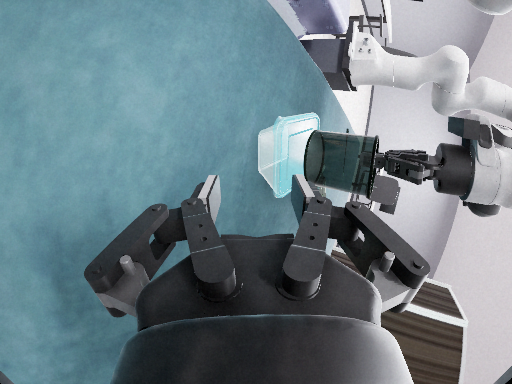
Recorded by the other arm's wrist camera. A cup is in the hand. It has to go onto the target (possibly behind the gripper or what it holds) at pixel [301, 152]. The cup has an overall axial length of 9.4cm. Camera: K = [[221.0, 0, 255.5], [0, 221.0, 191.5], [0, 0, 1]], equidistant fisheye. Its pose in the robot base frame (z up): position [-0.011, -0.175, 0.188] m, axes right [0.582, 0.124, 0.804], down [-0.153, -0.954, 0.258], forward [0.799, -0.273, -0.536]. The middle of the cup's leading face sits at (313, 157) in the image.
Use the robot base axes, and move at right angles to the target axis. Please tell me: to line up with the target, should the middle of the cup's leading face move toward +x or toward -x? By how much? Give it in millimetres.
Unclear from this view: somewhere between 9.0 mm -x and 7.0 mm +x. I'd look again from closer, or from another side.
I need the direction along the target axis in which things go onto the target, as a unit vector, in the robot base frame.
[0.00, 0.00, -1.00]
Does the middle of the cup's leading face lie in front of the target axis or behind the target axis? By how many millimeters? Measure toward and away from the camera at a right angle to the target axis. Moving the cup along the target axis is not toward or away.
Unclear from this view: somewhere between 13.0 mm in front and 3.0 mm behind. A closer look or another angle would help.
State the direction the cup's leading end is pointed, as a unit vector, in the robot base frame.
[-0.02, -0.07, -1.00]
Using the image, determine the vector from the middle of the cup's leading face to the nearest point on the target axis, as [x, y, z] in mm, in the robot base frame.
[1.4, 4.3, 0.0]
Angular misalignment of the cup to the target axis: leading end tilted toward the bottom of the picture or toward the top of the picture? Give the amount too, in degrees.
Down, 4.0 degrees
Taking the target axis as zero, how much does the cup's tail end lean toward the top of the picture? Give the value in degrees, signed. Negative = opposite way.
4.0
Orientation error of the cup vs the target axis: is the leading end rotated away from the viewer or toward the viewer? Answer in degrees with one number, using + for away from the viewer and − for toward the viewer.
-1.0
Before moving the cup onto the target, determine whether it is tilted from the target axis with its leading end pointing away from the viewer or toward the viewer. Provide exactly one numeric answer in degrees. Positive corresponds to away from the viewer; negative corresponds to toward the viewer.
-1.0
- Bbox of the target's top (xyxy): [286, 127, 314, 181]
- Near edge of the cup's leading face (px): (303, 155)
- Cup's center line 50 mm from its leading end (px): (345, 162)
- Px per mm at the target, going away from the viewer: 0.3
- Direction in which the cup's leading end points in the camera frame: [-0.82, -0.19, 0.53]
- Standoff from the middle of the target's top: 21.8 mm
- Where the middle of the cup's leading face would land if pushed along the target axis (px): (301, 155)
